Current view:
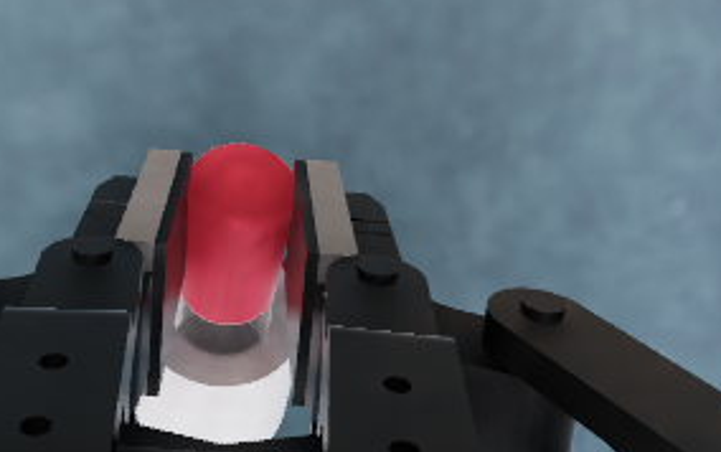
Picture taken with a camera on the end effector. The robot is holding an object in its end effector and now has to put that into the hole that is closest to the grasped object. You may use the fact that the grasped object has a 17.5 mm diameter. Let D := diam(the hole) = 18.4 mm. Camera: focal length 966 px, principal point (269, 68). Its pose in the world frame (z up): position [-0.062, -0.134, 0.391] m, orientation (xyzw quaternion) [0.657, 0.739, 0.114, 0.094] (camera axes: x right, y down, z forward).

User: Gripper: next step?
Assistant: It's lined up and straight, so push it straight in.

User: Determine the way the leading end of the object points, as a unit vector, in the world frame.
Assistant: [0.90, -0.01, -0.44]

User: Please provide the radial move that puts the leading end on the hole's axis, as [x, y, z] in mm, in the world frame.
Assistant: [-0.1, -0.3, -0.1]

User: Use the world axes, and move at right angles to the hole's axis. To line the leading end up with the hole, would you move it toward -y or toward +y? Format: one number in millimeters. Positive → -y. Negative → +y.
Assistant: 0.3

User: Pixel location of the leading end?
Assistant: (227, 285)

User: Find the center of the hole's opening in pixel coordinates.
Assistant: (221, 310)

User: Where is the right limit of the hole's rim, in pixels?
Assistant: (271, 317)

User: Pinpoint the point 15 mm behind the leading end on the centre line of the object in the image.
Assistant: (234, 234)

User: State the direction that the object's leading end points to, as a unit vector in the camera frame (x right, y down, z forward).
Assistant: [-0.12, 0.73, 0.68]

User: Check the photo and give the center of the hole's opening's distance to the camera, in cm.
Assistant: 18.5 cm

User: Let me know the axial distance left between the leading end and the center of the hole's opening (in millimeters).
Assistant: 8.3 mm

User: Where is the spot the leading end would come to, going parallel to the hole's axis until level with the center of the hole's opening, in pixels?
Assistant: (223, 311)

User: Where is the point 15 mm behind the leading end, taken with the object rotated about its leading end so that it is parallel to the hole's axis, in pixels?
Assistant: (234, 234)

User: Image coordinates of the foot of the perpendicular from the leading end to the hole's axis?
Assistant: (225, 284)

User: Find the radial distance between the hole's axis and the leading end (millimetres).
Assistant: 0.3 mm
